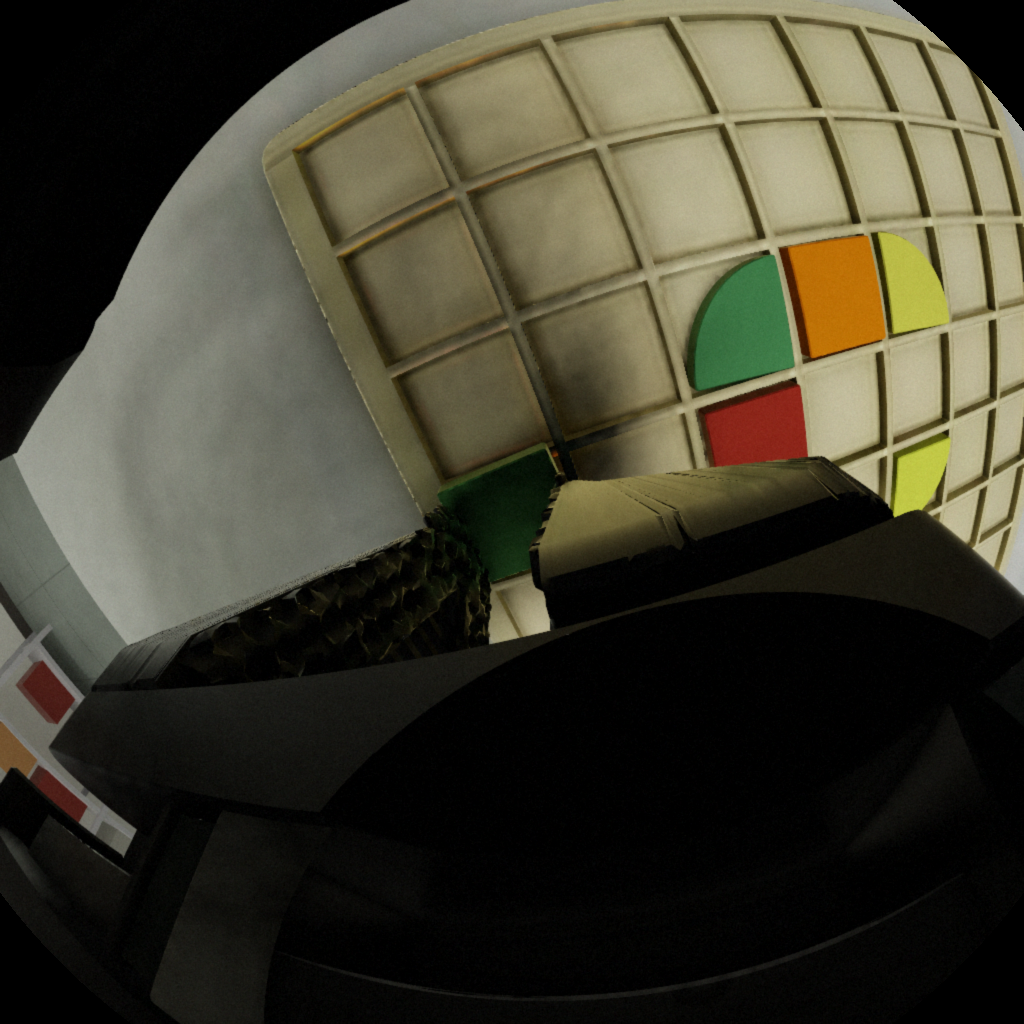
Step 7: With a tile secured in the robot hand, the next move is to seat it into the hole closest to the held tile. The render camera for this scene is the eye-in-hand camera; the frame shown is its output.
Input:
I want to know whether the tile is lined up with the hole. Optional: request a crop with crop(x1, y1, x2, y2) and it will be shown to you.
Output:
crop(310, 300, 630, 620)
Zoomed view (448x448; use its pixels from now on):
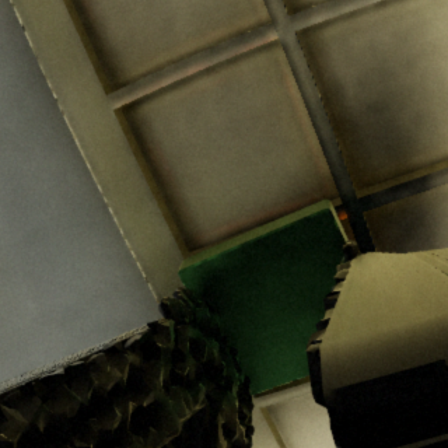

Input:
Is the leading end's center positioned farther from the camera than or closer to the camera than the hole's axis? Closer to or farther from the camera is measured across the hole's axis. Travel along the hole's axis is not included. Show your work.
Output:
Leading end at x=287, y=296, hole at x=297, y=315
Gap along the axis ≈ 1.4 mm
Pushed straight in, it lands at x=288, y=292
Its miss has a component of 22.8 px closer to the camera
Scale that way ≈ 5.24 px/mm
Offset = 22.8 / 5.24 = 4.4 mm
Final answer: Closer

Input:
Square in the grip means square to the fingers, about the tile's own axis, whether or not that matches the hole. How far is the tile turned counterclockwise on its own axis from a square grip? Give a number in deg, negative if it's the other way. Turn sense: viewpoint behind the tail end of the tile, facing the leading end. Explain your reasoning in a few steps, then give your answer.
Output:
Across its leading end, its midline runs from x=218, y=323 to x=361, y=267
Square in the fingers, that would run from x=215, y=317 to x=363, y=274
So it's rolled about 5° counterclockwise
Final answer: 5

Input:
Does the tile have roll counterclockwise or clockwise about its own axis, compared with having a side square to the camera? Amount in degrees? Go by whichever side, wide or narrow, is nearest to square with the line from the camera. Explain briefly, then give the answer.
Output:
Across its leading end, its midline runs from x=218, y=323 to x=361, y=267
Square to the camera, that would run from x=209, y=289 to x=366, y=303
So it's rolled about 30° counterclockwise
Final answer: Counterclockwise, 30°

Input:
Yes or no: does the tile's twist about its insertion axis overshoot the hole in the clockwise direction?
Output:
No
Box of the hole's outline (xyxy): [189, 217, 398, 399]
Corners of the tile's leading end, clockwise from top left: x=181, y=260, x=329, y=197, x=389, y=331, x=252, y=381
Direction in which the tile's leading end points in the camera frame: [0.05, -0.46, 0.88]
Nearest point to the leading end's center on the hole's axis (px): x=297, y=320
